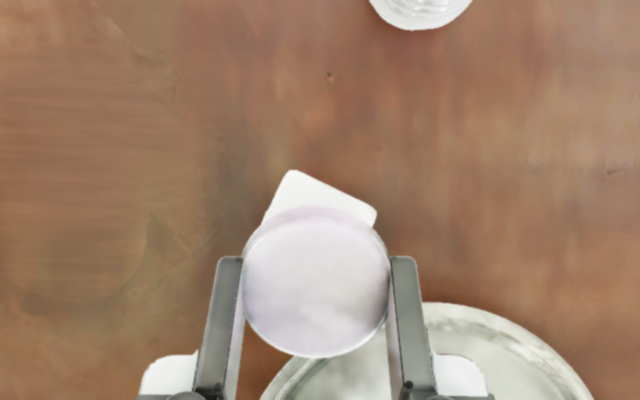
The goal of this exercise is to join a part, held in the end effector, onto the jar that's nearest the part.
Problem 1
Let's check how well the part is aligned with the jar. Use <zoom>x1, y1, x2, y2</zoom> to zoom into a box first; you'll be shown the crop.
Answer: <zoom>140, 90, 450, 400</zoom>
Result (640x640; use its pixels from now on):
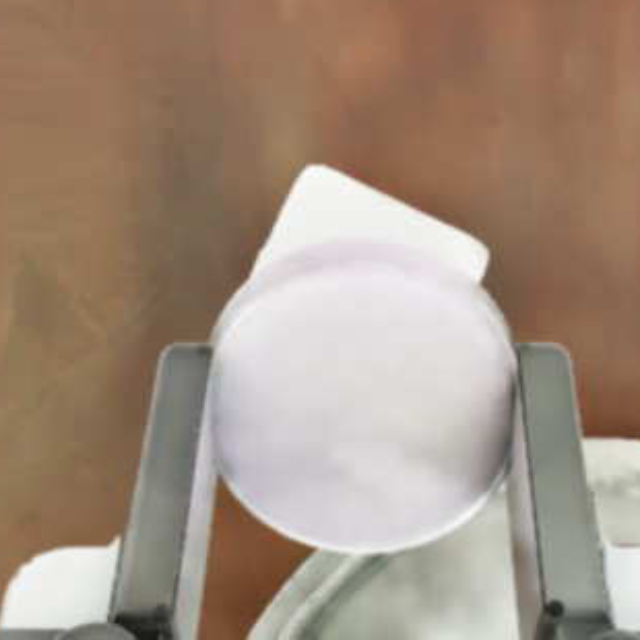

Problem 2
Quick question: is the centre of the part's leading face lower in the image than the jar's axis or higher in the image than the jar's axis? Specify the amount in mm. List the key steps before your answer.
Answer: Leading end at (362, 384), jar at (355, 308)
Gap along the axis ≈ 33.8 mm
Pushed straight on, it lands at (361, 353)
Its miss has a component of 45.4 px down in the image
Scale that way ≈ 5.71 px/mm
Offset = 45.4 / 5.71 = 8.0 mm
Final answer: Lower, 8.0 mm

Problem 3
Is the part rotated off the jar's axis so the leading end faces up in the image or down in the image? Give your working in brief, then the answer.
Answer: Leading end at (362, 384)
10 mm back along its center line: (363, 415)
If it were straight, that would be at (363, 396)
The difference has a component of 20.2 px down in the image
At about 7.53 px/mm, that's 20.2 / 7.53 = 2.7 mm
Its back end leans asin(2.7 / 10) = 16° that way, so its leading end points up in the image
Final answer: Up

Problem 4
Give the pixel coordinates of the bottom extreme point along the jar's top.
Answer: (355, 418)

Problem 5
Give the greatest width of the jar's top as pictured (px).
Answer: 221 px

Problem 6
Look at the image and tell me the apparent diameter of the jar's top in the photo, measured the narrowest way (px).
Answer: 218 px

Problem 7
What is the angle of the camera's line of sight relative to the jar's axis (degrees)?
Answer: 5°

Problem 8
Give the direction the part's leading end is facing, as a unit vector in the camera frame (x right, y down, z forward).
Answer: [-0.02, -0.27, 0.96]
